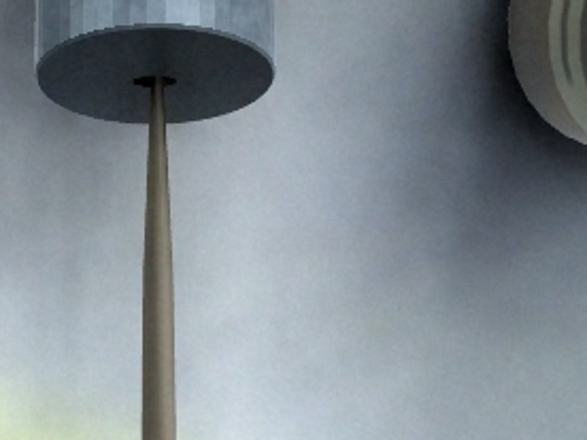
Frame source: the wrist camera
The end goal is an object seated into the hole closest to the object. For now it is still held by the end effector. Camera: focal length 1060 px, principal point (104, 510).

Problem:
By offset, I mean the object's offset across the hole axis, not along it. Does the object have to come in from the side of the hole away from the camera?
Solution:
No
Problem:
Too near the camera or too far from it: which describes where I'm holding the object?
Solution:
Too near the camera.
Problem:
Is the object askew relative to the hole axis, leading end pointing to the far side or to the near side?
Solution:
Near side
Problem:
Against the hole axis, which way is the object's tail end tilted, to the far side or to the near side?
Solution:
Far side
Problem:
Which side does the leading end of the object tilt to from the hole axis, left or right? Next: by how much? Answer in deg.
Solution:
Left, 1°
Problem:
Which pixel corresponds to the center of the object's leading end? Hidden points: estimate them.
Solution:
(157, 78)
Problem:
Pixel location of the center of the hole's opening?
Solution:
(154, 81)
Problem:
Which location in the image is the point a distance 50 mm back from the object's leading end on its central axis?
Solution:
(158, 355)
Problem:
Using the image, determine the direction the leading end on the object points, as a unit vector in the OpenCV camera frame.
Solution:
[-0.01, -1.00, -0.09]
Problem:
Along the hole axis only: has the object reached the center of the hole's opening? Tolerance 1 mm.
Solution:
Yes
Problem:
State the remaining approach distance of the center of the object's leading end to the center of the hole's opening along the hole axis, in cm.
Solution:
0.06 cm
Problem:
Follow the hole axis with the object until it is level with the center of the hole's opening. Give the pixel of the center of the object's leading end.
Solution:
(157, 75)
